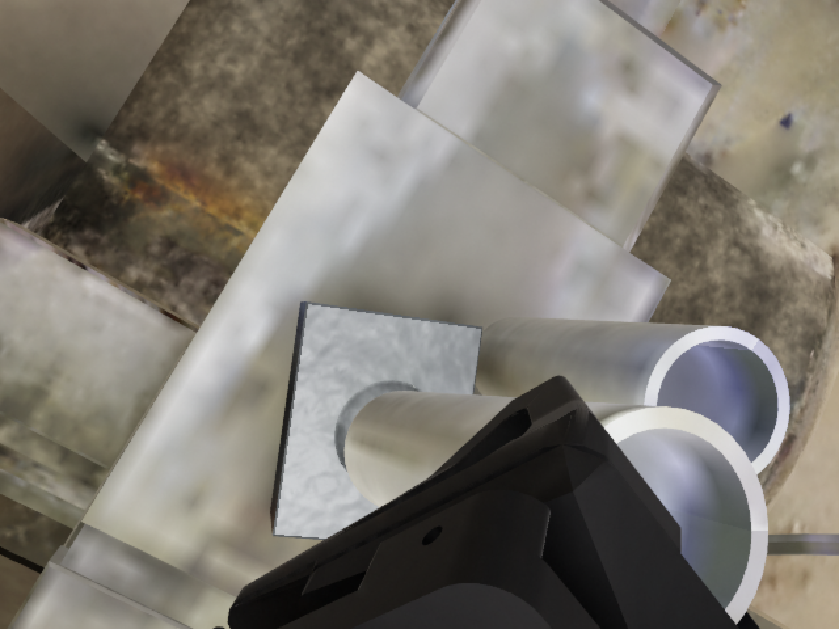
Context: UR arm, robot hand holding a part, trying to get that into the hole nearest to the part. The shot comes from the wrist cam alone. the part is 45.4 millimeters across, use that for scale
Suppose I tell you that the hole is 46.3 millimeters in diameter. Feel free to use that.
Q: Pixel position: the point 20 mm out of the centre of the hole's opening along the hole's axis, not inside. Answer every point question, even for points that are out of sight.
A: (398, 443)
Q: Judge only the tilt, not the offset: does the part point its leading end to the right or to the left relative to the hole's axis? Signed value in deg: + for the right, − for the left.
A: -5
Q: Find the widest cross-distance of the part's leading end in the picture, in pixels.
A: 120 px
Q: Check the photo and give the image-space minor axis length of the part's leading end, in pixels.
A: 112 px
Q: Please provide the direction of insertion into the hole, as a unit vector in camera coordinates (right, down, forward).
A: [-0.22, -0.01, 0.98]
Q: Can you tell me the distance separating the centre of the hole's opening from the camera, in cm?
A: 32.8 cm
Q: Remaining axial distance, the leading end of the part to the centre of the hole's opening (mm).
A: Unclear when looking along the axis: probably 17 to 50 mm. A look from the side would settle it.
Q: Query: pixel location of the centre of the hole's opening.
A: (389, 435)
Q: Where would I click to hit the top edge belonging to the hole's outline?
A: (389, 380)
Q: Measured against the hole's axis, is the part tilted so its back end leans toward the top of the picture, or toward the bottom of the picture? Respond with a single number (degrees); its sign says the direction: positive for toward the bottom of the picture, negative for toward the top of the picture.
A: -5
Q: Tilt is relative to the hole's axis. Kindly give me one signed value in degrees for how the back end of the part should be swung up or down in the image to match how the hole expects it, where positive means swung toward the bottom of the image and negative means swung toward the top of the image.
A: +5°
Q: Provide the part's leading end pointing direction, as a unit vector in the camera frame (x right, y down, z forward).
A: [-0.31, 0.08, 0.95]
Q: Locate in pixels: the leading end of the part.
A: (402, 449)
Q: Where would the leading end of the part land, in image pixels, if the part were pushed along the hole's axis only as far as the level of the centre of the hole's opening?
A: (388, 437)
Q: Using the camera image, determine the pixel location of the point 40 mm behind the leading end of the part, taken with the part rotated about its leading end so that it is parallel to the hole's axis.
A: (425, 472)
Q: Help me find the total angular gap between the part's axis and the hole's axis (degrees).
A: 7°
